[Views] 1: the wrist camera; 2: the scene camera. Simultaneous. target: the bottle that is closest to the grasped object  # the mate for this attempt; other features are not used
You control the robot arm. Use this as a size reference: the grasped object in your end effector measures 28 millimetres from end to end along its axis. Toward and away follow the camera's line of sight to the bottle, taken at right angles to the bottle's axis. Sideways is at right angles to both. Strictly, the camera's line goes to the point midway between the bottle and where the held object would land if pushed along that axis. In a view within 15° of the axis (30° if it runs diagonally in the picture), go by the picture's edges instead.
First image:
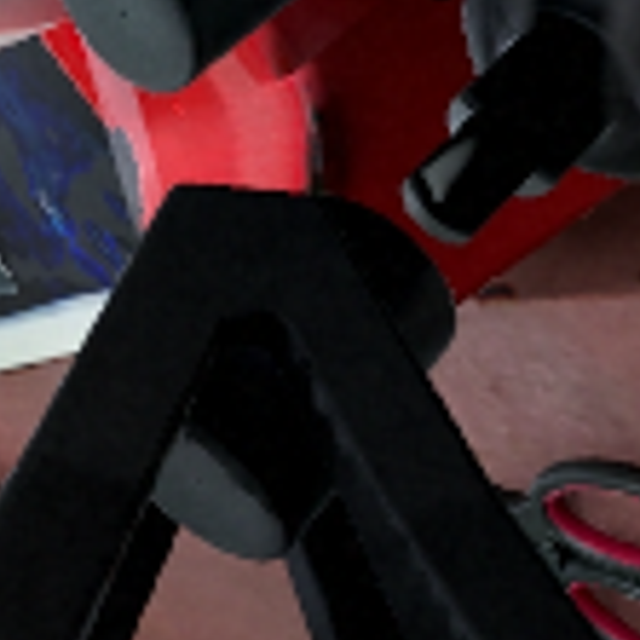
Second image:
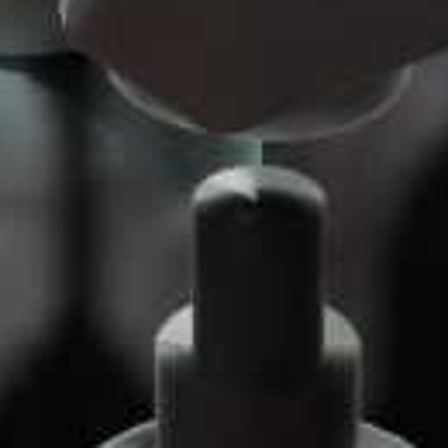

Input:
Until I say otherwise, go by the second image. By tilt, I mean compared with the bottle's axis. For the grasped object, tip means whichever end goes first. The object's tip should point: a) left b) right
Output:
b
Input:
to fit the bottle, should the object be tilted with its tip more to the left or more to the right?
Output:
right
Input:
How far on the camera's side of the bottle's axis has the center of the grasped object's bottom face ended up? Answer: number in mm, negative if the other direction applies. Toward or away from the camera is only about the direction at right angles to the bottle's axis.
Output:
0.3
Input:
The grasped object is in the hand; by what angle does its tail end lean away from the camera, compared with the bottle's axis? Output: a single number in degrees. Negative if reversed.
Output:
1
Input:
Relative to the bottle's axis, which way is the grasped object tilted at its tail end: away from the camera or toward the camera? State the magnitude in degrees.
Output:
Away, 1 degree
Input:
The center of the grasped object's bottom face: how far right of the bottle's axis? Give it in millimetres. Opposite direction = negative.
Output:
-0.2
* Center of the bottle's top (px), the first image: x=438, y=208
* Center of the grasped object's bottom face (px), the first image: x=367, y=276
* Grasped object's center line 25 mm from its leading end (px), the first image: x=214, y=454
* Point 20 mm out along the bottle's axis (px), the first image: x=317, y=330
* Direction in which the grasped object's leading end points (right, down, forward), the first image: [0.59, -0.59, 0.55]
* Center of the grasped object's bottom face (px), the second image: x=255, y=60
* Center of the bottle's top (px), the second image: x=258, y=202
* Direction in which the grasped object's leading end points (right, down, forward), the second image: [-0.04, 0.82, 0.57]
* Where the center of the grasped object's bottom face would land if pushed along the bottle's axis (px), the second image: x=254, y=205
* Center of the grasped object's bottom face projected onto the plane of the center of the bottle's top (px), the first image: x=435, y=208
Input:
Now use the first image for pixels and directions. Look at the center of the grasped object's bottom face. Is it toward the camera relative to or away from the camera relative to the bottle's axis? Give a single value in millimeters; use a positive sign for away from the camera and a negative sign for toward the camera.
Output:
0.3
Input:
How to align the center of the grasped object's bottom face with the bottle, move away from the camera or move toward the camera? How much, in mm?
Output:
Toward, 0.3 mm
